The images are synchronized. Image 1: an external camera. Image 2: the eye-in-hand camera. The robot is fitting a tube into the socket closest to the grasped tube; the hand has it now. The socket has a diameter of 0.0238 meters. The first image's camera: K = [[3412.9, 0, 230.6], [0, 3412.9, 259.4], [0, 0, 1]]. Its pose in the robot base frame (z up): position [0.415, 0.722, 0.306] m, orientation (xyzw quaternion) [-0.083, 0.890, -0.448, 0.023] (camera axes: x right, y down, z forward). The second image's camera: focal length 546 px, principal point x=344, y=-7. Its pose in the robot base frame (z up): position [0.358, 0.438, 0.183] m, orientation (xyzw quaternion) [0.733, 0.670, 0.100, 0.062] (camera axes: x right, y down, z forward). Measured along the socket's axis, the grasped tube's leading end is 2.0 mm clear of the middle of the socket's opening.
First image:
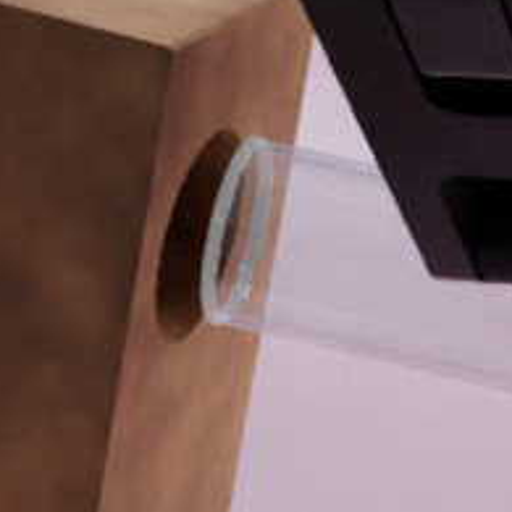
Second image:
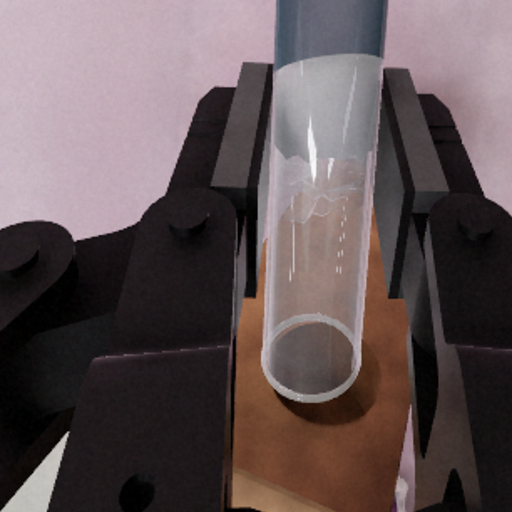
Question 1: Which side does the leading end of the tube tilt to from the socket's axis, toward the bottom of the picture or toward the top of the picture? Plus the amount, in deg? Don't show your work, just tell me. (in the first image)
down, 2.3°
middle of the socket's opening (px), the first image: x=200, y=236
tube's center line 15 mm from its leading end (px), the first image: x=363, y=259
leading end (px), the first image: x=230, y=228
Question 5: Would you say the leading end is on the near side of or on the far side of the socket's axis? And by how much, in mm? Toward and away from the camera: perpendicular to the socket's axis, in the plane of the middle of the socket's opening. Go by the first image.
far side, 2.9 mm
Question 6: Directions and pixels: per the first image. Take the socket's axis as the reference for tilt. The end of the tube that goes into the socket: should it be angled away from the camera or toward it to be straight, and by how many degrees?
Away from the camera, 4.7°
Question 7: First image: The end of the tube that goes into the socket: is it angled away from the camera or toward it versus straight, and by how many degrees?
Toward the camera, 4.7°
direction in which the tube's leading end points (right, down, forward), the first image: [-0.95, -0.22, 0.22]
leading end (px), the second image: x=311, y=357
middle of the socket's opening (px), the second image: x=325, y=369
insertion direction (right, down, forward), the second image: [-0.15, 0.97, 0.21]
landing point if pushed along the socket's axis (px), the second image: x=310, y=365
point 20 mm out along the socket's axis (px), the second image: x=339, y=287
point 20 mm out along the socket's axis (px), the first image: x=375, y=285
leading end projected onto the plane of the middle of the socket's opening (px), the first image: x=212, y=223
